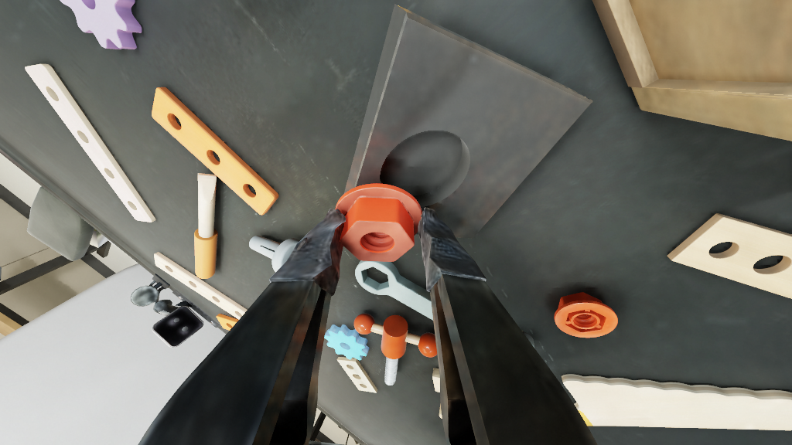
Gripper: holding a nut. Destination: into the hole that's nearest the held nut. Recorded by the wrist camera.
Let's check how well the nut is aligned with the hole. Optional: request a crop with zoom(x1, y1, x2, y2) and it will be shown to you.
zoom(140, 50, 490, 400)
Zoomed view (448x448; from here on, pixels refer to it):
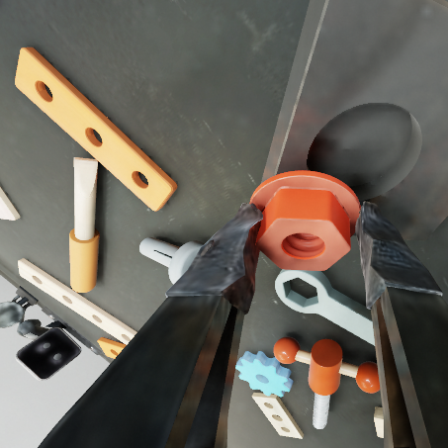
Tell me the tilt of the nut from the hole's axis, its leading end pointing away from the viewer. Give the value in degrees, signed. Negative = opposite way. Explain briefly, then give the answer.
Leading end at (305, 212)
10 mm back along its center line: (304, 237)
If it were straight, that would be at (311, 237)
The difference has a component of 1.2 px toward the viewer
At about 2.18 px/mm, that's 1.2 / 2.18 = 0.6 mm
Its rear end leans asin(0.6 / 10) = 3° that way, so its leading end points away from the viewer
Final answer: 3
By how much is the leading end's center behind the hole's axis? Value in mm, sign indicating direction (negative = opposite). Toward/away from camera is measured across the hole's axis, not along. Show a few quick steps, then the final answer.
Leading end at (305, 212), hole at (365, 158)
Gap along the axis ≈ 9.7 mm
Pushed straight in, it lands at (301, 191)
Its miss has a component of 9.3 px away from the viewer
Scale that way ≈ 2.3 px/mm
Offset = 9.3 / 2.3 = 4.0 mm
Final answer: 4.0
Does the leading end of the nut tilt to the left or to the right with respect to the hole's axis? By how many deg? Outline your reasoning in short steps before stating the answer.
Leading end at (305, 212)
10 mm back along its center line: (304, 237)
If it were straight, that would be at (311, 237)
The difference has a component of 6.9 px to the left
At about 3.41 px/mm, that's 6.9 / 3.41 = 2.0 mm
Its rear end leans asin(2.0 / 10) = 12° that way, so its leading end points to the right
Final answer: 12° right
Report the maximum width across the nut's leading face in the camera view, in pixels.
111
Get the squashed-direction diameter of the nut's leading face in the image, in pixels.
76
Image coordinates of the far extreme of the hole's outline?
(373, 197)
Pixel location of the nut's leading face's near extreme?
(286, 170)
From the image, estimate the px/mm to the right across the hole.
3.2
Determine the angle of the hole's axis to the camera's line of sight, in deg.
42
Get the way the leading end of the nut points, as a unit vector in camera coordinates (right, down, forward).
[0.00, -0.75, 0.66]
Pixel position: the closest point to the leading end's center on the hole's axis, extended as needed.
(374, 178)
